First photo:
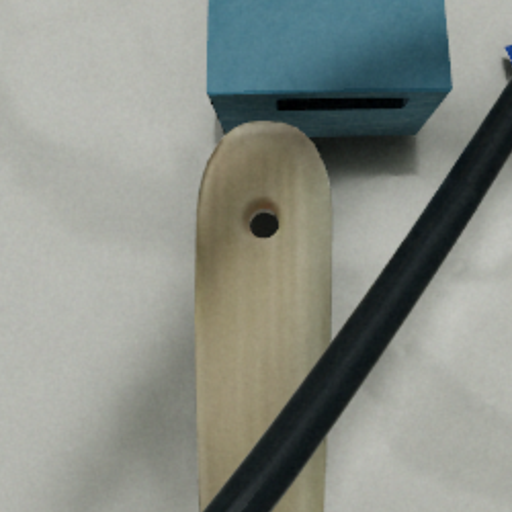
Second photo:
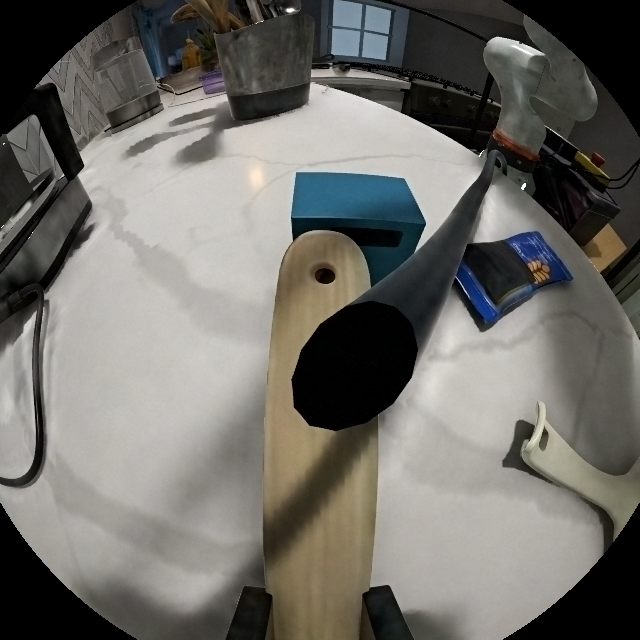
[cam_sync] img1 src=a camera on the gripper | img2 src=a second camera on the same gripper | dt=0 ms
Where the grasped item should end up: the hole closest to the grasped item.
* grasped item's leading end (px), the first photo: (267, 123)
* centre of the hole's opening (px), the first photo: (341, 104)
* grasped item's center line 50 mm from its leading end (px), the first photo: (259, 365)
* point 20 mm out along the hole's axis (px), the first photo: (345, 195)
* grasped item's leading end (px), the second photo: (325, 236)
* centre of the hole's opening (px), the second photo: (366, 237)
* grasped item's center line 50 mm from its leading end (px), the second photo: (320, 378)
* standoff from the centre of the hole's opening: 5.1 mm
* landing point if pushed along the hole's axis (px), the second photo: (325, 227)
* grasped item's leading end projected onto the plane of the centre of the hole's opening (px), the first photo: (267, 100)
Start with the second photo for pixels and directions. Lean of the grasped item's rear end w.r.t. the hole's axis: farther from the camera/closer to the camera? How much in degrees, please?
farther, 0.4°
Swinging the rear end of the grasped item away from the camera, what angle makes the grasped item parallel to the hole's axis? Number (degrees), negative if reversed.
-0.4
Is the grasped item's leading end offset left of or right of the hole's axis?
left
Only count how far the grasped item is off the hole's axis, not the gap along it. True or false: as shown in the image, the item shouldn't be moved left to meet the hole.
True
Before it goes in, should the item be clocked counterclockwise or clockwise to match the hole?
counterclockwise
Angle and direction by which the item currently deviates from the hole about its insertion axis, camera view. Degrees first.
1.7° clockwise
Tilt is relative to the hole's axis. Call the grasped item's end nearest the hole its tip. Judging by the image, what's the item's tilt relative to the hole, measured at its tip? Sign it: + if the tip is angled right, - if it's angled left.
3.2°
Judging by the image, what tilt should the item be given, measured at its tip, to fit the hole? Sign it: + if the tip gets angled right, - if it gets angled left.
-3.2°
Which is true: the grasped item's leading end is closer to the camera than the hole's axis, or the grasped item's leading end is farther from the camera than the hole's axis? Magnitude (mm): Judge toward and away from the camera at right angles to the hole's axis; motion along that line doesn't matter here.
closer, 7.3 mm
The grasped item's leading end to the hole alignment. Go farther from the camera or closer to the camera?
farther
